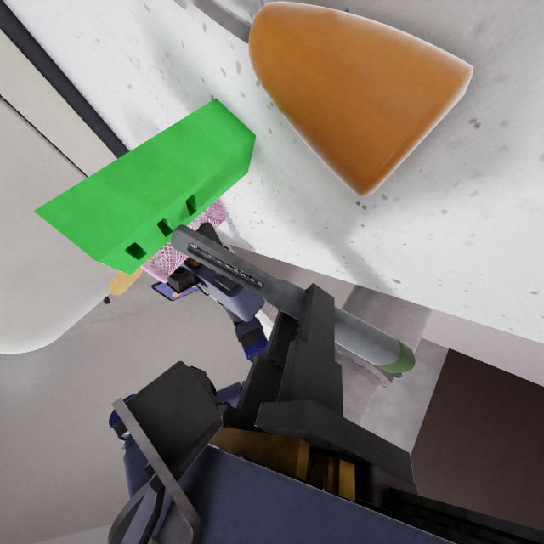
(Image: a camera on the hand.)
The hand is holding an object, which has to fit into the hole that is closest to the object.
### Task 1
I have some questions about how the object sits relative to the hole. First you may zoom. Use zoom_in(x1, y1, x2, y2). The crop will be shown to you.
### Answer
zoom_in(140, 190, 280, 330)
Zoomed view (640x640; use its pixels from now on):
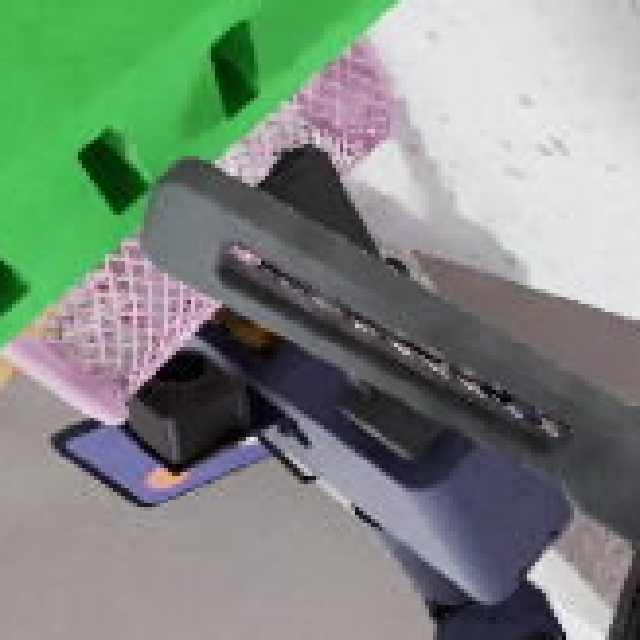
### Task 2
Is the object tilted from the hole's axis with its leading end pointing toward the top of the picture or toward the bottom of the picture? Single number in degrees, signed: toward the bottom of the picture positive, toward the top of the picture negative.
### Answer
12
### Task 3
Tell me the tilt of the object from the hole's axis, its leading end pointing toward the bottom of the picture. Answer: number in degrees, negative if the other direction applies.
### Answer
12
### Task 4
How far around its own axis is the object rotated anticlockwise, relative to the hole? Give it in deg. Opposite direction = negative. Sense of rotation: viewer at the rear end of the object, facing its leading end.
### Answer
-26
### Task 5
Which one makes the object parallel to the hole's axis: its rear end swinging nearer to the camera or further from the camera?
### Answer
Nearer
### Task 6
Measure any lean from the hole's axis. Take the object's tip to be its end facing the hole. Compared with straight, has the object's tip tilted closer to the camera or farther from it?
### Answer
Closer to the camera.
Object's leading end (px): (153, 201)
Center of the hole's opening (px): (118, 171)
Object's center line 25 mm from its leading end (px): (361, 317)
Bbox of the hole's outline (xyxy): [74, 118, 154, 217]
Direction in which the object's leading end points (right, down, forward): [-0.83, -0.49, -0.27]
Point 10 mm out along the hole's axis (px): (191, 232)
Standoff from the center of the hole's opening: 4.9 mm
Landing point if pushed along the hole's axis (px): (117, 171)
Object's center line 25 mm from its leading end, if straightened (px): (331, 352)
